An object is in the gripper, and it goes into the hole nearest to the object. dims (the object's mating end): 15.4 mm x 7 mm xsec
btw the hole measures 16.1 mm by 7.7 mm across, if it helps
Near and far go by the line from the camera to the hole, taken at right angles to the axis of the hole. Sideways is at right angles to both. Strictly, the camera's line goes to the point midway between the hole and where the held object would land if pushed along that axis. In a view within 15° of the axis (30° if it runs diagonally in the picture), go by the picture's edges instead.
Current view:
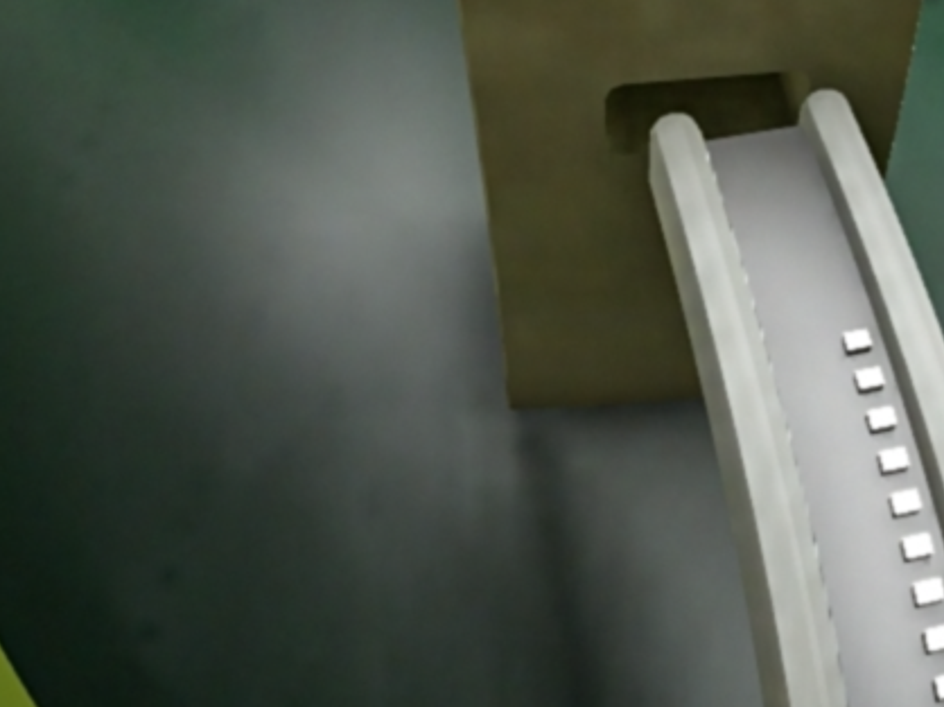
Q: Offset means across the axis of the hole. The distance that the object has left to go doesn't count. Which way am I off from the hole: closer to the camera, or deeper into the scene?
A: Closer to the camera.
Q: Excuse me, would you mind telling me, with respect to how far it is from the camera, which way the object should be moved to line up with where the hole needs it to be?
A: Farther from the camera
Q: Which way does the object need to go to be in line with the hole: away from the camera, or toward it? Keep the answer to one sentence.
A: It needs to go away from the camera.
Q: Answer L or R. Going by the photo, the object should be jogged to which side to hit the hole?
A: L
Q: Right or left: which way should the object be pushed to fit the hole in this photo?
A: It should be pushed to the left.
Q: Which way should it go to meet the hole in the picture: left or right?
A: Left
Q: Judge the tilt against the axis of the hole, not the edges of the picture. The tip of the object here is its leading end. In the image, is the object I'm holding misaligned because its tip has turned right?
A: No
